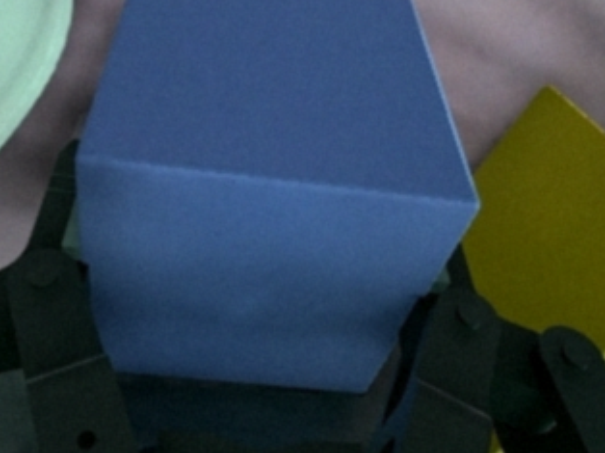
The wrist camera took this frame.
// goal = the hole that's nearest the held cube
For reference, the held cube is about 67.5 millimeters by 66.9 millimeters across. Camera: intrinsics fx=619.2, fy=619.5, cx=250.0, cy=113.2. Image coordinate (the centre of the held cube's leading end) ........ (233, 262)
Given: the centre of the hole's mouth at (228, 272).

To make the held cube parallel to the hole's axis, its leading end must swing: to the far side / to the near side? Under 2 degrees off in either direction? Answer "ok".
Near side
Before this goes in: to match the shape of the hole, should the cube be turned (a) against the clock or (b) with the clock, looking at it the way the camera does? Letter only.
a
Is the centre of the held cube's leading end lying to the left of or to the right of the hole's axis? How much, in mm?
Right, 0.8 mm
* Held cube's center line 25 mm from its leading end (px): (246, 204)
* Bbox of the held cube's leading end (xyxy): [84, 159, 365, 395]
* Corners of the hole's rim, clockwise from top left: (123, 177), (330, 198), (366, 396), (82, 379)
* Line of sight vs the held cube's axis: 35 degrees
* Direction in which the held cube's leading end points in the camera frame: [-0.15, 0.74, 0.66]
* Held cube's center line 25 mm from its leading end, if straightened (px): (247, 197)
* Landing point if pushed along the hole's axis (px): (231, 274)
